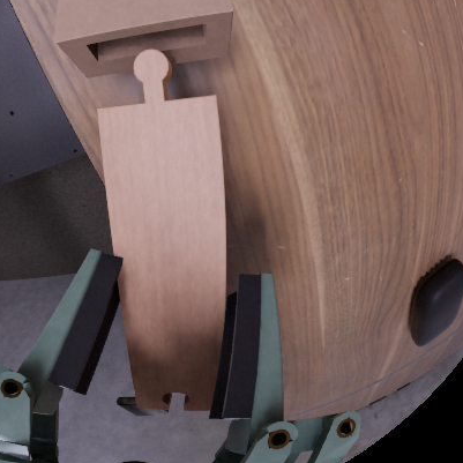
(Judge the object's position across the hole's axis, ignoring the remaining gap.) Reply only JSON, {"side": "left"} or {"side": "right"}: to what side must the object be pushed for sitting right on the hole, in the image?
{"side": "left"}

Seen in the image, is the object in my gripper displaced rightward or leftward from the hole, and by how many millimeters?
Rightward, 0.9 mm

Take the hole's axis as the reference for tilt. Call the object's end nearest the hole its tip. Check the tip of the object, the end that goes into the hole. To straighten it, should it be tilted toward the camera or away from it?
Away from it

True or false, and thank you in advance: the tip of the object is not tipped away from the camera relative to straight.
True

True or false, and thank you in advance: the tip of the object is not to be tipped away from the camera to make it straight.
False

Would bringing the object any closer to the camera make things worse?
Yes
